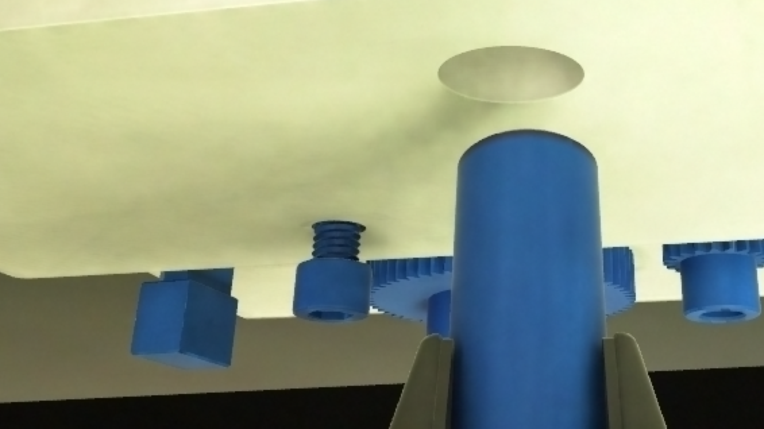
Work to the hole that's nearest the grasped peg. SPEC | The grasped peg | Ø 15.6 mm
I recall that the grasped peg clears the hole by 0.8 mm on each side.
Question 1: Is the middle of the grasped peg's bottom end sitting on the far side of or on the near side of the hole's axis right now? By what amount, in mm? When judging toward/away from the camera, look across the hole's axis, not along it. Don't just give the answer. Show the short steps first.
Leading end at (527, 167), hole at (510, 76)
Gap along the axis ≈ 12.1 mm
Pushed straight in, it lands at (527, 67)
Its miss has a component of 9.9 px to the near side
Scale that way ≈ 3.32 px/mm
Offset = 9.9 / 3.32 = 3.0 mm
So: 3.0 mm to the near side
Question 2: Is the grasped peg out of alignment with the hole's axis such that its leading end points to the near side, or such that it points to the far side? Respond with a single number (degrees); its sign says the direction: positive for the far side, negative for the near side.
16
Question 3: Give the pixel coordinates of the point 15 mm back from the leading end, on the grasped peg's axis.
(527, 291)
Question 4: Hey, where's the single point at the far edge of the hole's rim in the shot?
(511, 103)
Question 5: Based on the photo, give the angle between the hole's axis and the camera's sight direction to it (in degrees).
67
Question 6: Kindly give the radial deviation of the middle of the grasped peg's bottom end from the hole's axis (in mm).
3.6
